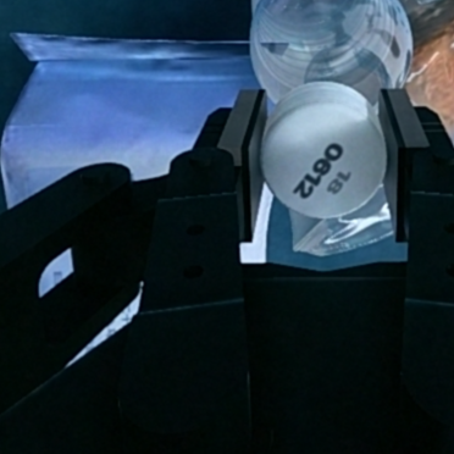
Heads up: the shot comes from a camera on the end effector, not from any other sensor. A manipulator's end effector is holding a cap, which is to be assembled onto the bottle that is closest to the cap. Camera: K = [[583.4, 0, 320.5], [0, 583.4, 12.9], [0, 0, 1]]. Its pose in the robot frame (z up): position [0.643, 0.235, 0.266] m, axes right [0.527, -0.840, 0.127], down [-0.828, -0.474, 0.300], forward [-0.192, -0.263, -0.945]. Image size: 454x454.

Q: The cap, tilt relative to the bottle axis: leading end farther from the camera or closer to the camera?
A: Farther
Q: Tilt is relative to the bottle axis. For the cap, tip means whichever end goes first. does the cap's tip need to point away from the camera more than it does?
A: no
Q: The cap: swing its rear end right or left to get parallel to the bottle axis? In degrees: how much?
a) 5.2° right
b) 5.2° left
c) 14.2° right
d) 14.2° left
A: a
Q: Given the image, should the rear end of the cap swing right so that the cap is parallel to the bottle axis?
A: Yes
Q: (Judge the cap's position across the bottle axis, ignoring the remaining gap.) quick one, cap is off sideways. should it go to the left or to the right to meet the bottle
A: to the right
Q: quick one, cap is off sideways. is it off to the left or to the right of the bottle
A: to the left
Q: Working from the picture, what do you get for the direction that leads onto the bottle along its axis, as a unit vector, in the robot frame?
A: [0.00, 0.00, -1.00]
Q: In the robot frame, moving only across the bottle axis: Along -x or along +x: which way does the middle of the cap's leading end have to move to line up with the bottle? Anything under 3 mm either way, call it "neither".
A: +x
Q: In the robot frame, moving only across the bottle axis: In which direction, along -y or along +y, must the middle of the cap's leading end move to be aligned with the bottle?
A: -y
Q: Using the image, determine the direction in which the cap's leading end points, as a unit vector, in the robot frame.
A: [-0.01, -0.15, -0.99]
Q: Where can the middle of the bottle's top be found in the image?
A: (354,103)
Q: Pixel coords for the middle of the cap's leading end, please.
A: (322,134)
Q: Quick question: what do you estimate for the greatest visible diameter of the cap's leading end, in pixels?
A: 115
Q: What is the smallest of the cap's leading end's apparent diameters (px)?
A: 107
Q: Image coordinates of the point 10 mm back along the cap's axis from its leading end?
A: (323,151)
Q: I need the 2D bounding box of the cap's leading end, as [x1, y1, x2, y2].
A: [265, 79, 380, 187]
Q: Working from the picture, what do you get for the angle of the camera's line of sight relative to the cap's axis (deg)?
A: 24.2
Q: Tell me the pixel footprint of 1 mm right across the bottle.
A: 3.5
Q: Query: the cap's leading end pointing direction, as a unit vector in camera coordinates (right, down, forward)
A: [0.00, -0.22, 0.98]
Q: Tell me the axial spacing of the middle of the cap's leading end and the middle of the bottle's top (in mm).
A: 12
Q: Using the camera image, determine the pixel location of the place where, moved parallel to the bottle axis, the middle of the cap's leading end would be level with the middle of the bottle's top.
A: (317,113)
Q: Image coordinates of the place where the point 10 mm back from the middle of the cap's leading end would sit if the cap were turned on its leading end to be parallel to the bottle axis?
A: (328,154)
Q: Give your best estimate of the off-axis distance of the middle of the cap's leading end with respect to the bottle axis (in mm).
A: 11
